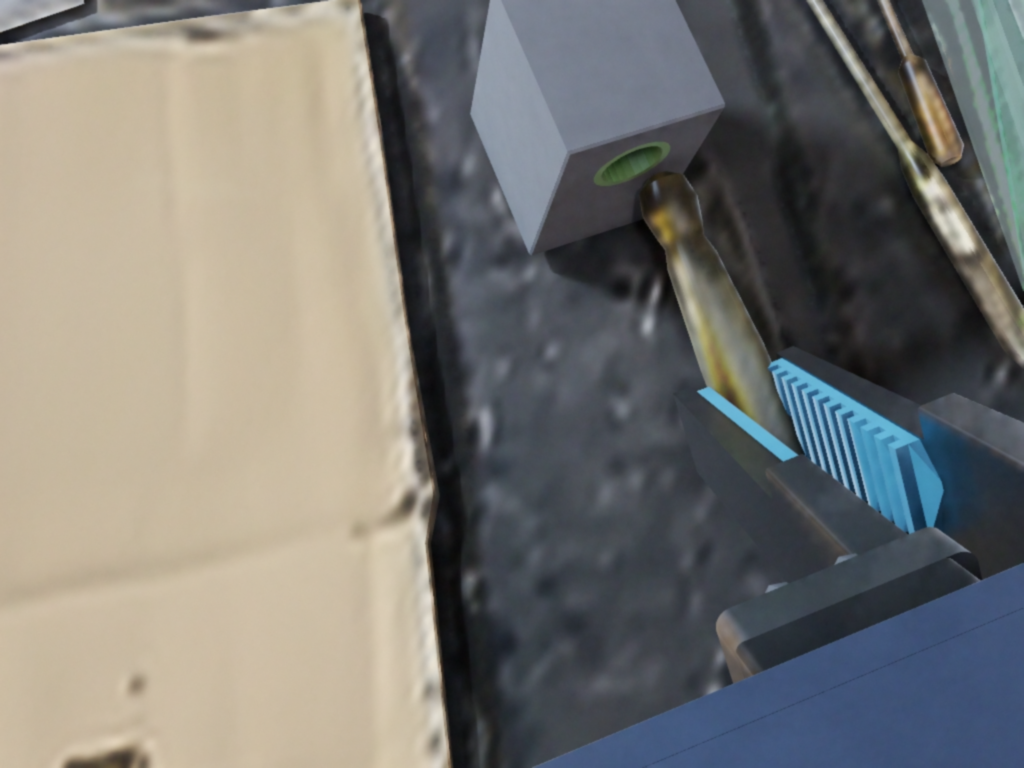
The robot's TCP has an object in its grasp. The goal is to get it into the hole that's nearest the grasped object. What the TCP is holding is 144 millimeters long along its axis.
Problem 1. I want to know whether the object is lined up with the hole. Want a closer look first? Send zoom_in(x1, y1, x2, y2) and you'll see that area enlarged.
zoom_in(550, 60, 830, 340)
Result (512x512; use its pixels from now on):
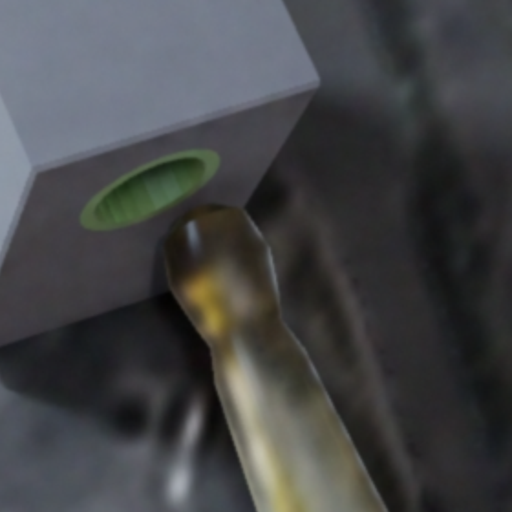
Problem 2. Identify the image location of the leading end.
(198, 213)
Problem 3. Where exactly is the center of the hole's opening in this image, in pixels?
(149, 191)
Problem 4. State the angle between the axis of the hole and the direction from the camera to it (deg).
70
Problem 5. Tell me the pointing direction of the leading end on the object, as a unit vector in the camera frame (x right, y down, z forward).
[-0.33, -0.93, 0.17]
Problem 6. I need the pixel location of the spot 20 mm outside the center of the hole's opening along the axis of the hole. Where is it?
(228, 365)
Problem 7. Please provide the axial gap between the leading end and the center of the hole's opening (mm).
1
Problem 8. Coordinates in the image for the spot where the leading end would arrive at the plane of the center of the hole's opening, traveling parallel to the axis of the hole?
(193, 203)
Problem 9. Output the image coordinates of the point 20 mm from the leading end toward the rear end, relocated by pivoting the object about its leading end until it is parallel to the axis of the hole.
(275, 381)
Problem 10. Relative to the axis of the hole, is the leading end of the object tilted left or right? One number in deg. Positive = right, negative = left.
3
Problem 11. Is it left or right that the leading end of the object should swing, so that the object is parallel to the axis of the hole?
Left
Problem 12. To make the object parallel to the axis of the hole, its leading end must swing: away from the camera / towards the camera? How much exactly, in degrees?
1 deg away
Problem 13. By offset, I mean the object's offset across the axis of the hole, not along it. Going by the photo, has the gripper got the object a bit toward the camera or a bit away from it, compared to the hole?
A bit away from the camera, 9 mm.
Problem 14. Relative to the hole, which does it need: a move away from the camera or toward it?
toward
